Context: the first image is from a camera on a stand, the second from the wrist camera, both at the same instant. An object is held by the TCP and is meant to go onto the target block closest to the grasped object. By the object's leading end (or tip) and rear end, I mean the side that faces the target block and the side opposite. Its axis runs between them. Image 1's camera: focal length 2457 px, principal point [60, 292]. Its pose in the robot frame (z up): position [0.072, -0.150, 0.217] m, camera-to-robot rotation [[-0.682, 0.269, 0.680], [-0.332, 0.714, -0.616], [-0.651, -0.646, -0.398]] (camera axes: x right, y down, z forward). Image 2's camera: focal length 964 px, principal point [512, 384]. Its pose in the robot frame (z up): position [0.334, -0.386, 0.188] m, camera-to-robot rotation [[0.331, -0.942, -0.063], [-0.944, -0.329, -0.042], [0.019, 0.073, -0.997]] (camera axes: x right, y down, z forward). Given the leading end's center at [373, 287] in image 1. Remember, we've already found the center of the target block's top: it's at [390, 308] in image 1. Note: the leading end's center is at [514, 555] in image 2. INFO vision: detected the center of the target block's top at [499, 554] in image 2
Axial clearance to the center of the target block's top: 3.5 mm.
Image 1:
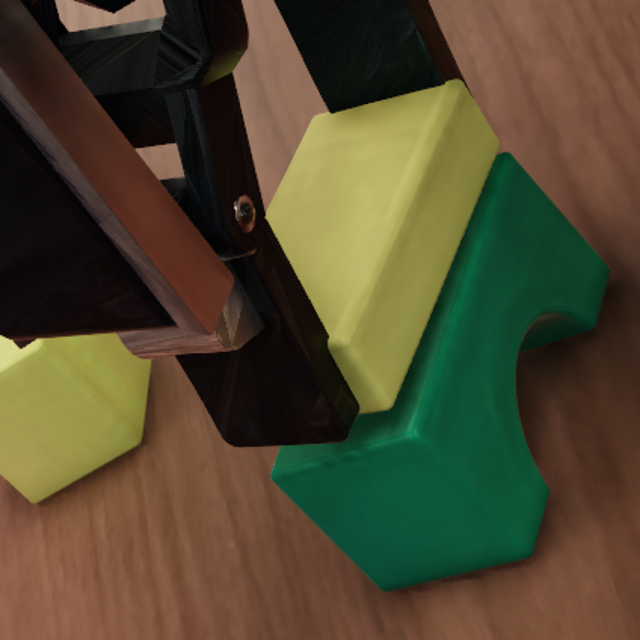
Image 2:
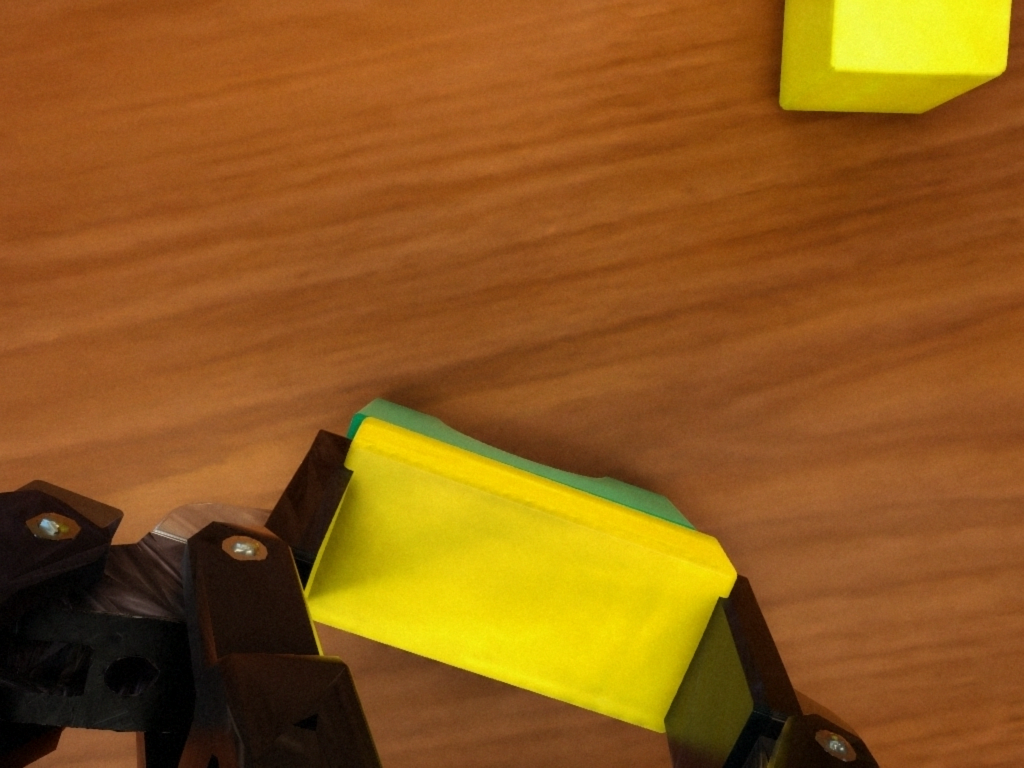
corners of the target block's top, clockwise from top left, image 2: [353, 410], [702, 530], [642, 694], [295, 578]
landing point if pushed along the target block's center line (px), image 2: [513, 550]
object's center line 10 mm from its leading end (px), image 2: [515, 581]
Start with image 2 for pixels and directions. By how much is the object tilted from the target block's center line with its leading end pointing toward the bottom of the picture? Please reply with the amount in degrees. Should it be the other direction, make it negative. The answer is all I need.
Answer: -8
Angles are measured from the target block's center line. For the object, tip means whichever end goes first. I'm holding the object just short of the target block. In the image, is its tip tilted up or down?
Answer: Up
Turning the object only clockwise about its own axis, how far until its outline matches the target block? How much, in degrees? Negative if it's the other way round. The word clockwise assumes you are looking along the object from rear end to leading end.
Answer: -1
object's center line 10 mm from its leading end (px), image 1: [341, 240]
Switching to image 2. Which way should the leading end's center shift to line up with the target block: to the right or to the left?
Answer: left
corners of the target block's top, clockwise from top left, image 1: [367, 200], [510, 145], [416, 434], [263, 479]
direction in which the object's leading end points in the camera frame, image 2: [-0.03, -0.22, 0.98]
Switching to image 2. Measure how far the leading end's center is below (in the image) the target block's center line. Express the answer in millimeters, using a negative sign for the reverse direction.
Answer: -0.6
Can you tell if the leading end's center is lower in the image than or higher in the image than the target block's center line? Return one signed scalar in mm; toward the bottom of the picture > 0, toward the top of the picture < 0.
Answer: -0.6
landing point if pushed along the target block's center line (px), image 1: [386, 301]
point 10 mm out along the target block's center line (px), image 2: [500, 570]
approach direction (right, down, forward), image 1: [0.65, 0.65, 0.40]
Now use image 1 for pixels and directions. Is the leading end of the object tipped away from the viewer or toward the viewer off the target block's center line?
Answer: away
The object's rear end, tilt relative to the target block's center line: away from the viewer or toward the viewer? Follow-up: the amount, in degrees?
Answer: toward, 3°
